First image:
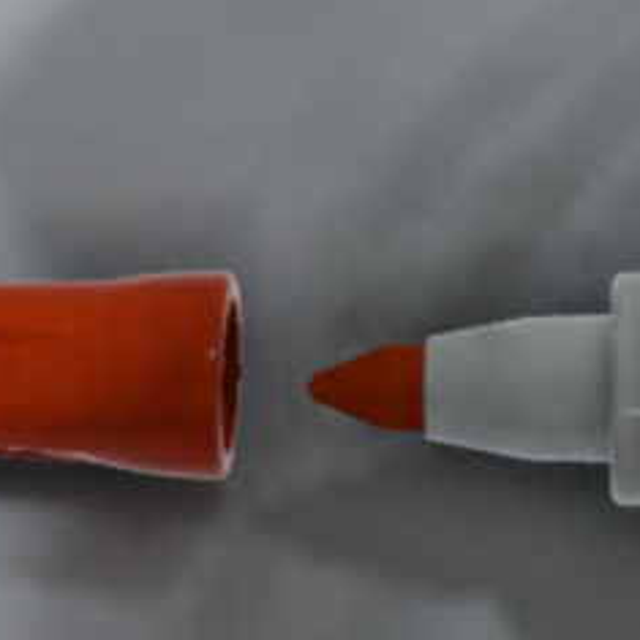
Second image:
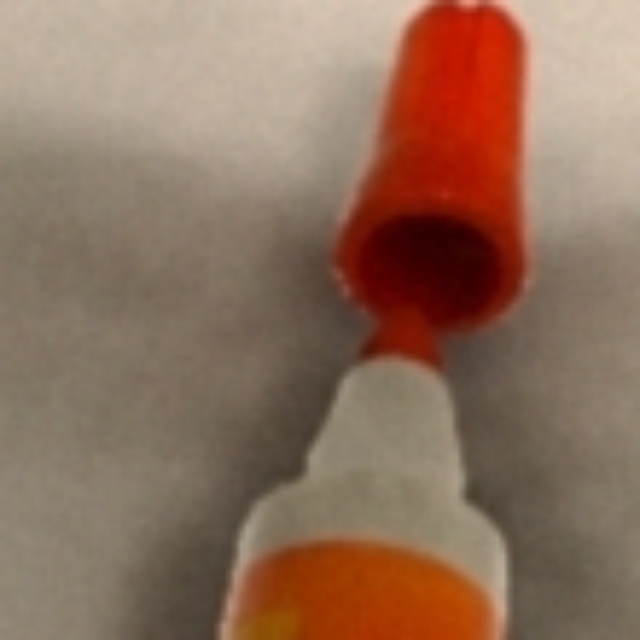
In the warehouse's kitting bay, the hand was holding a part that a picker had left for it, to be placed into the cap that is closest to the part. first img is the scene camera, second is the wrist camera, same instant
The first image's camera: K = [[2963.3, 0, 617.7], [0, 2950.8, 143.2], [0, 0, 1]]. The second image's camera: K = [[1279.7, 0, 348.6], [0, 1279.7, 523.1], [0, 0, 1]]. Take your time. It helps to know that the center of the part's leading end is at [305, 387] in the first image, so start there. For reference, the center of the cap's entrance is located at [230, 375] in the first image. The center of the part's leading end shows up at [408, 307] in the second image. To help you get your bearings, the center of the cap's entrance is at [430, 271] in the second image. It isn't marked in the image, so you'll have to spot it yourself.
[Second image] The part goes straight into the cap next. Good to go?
Yes. It's lined up and straight, so push it straight in.
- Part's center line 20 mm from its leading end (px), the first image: [589, 388]
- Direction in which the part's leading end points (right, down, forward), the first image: [-1.00, 0.00, 0.00]
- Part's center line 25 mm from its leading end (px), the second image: [369, 594]
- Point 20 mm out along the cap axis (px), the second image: [398, 481]
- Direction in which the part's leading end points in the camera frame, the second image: [0.12, -0.80, 0.59]
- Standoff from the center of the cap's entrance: 5.5 mm
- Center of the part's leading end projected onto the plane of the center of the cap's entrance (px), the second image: [416, 254]
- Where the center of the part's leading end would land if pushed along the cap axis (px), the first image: [227, 385]

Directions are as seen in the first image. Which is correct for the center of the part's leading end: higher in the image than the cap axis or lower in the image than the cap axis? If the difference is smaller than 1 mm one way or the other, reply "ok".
ok

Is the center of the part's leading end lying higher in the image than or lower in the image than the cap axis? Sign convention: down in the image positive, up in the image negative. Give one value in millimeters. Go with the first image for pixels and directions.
0.7
